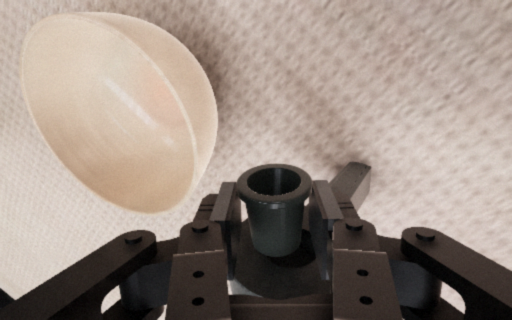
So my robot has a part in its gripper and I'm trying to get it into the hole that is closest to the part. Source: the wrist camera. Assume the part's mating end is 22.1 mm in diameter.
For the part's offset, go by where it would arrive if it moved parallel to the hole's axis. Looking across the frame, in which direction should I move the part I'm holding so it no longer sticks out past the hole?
To the right.

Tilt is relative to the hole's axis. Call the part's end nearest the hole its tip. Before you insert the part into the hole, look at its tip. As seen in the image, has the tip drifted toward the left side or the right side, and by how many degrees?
The left side, 2 degrees

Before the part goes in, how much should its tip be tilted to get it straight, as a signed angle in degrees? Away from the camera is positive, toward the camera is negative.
+5°

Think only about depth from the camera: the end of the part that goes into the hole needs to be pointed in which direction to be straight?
Away from the camera

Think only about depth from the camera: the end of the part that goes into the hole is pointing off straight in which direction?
Toward the camera
